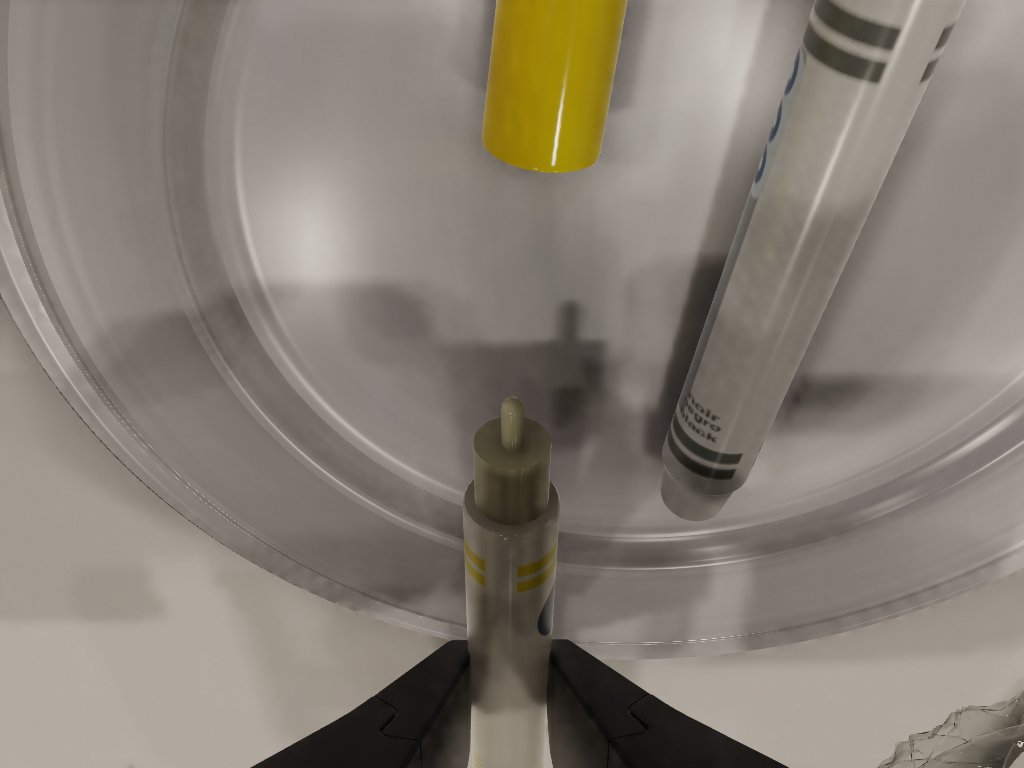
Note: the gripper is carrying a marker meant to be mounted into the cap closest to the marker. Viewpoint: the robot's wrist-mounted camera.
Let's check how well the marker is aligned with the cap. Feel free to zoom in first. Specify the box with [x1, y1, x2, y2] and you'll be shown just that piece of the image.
[250, 80, 810, 640]
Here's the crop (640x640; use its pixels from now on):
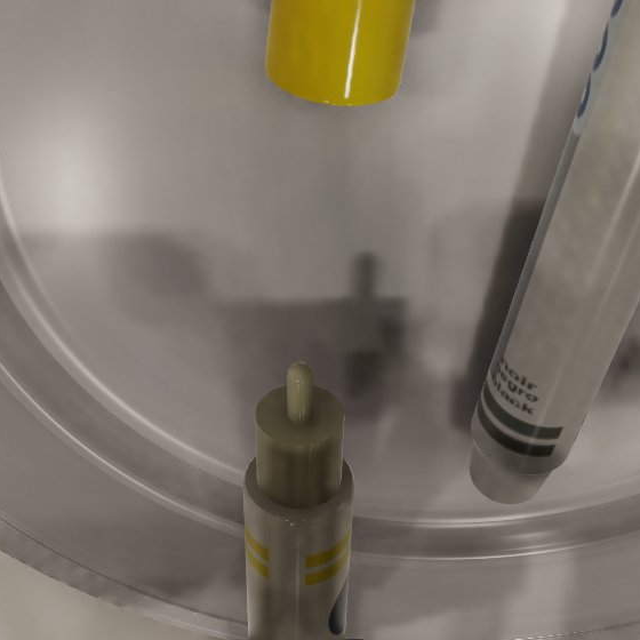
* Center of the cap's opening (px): (332, 74)
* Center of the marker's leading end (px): (300, 365)
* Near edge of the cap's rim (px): (328, 103)
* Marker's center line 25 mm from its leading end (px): (298, 508)
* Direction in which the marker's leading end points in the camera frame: [0.01, -0.77, -0.64]
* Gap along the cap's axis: 32 mm
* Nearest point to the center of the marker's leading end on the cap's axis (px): (298, 315)
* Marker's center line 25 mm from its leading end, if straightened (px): (278, 510)
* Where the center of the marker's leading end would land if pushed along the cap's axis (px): (337, 116)

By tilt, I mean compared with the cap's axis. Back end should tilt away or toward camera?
toward

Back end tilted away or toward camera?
away

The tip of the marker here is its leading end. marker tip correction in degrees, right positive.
6

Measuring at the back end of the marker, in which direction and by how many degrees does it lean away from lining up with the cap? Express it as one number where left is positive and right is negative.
-6°

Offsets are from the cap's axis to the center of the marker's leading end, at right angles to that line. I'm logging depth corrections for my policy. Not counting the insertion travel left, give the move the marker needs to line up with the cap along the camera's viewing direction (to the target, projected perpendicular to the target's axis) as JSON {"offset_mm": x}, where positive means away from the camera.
{"offset_mm": 9}
